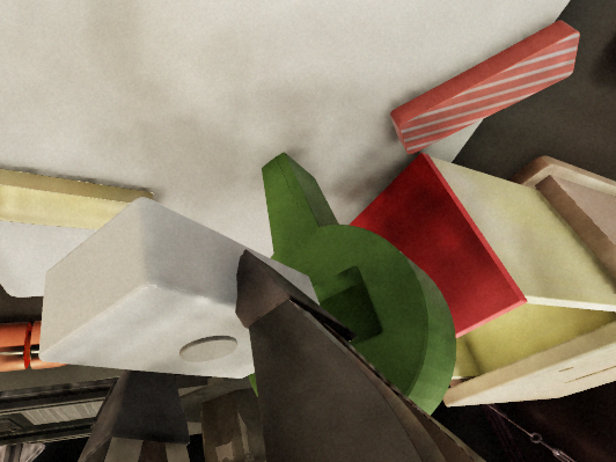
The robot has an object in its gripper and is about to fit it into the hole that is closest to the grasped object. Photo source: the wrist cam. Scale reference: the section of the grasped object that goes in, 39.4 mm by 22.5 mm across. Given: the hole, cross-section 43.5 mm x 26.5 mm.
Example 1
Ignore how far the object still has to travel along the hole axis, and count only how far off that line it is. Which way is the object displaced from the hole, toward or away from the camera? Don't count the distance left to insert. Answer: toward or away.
away
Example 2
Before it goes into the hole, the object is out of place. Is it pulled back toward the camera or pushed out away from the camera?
Pushed out
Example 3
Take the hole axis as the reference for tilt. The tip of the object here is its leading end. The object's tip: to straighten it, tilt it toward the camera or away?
Toward, by 5.4°.
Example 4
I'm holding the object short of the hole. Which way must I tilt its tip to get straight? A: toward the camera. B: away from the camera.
A
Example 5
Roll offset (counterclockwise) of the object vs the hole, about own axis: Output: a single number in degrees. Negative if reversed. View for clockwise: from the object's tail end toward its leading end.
+2.8
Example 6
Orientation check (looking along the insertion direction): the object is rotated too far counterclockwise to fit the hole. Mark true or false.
True
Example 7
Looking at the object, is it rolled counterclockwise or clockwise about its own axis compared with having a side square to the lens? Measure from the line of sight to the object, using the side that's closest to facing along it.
counterclockwise
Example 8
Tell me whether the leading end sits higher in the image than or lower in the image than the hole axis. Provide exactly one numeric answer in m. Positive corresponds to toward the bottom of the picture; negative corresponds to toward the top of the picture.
+0.0079
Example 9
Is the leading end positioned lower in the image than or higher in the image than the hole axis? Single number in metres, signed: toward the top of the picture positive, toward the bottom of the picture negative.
-0.0079
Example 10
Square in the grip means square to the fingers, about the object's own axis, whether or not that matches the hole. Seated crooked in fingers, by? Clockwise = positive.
+9.8°
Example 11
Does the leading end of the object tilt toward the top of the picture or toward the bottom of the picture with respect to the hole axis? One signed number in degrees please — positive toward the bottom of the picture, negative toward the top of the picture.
-1.6
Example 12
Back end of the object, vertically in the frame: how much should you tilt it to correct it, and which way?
1.6°, up
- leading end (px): (275, 327)
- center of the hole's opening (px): (318, 319)
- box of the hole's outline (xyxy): [267, 264, 384, 374]
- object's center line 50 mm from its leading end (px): (174, 301)
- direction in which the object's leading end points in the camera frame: [0.60, 0.36, 0.72]
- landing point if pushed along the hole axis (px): (298, 335)
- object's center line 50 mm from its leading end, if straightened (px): (166, 292)
